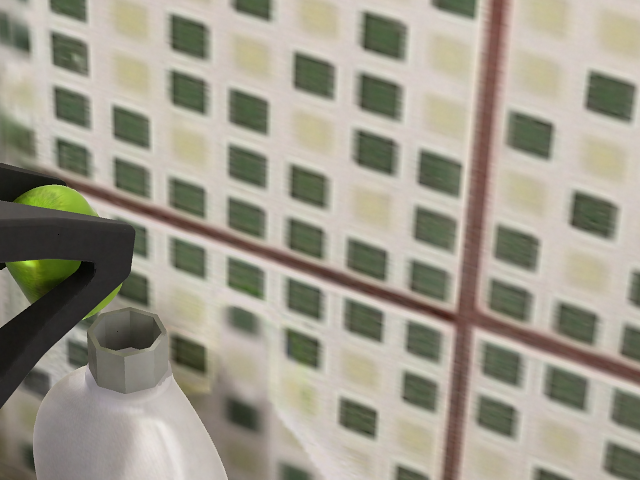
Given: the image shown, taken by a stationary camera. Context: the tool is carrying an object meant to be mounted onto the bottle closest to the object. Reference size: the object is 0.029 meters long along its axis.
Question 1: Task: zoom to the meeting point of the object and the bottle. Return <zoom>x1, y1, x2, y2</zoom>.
<zoom>0, 150, 270, 420</zoom>
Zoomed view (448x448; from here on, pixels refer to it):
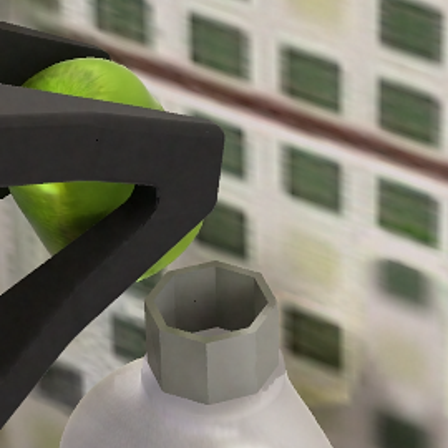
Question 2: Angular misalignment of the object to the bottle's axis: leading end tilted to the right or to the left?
Right
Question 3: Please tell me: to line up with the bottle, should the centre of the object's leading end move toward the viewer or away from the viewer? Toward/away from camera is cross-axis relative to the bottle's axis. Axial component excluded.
Away
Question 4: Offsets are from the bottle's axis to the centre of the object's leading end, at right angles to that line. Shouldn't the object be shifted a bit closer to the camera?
No
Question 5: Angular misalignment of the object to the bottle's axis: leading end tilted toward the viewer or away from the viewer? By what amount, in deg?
12 degrees away
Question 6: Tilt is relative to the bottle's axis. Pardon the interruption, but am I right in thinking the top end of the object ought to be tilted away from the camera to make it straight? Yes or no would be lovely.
Yes
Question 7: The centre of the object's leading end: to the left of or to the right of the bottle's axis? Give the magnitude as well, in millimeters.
12.3 mm left
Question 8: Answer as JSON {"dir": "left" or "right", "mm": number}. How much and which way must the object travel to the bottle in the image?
{"dir": "right", "mm": 12.3}
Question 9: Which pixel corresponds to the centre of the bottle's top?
(211, 300)
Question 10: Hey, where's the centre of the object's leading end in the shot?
(129, 220)
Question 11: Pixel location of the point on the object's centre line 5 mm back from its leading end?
(117, 200)
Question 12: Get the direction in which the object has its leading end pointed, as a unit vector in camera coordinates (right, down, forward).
[0.27, 0.62, 0.74]
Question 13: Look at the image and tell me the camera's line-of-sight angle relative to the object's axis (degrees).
44
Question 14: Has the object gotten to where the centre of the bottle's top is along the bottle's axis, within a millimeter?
No
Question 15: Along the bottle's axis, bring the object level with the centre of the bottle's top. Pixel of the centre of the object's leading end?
(134, 319)
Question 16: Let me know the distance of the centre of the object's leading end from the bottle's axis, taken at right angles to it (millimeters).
12.9
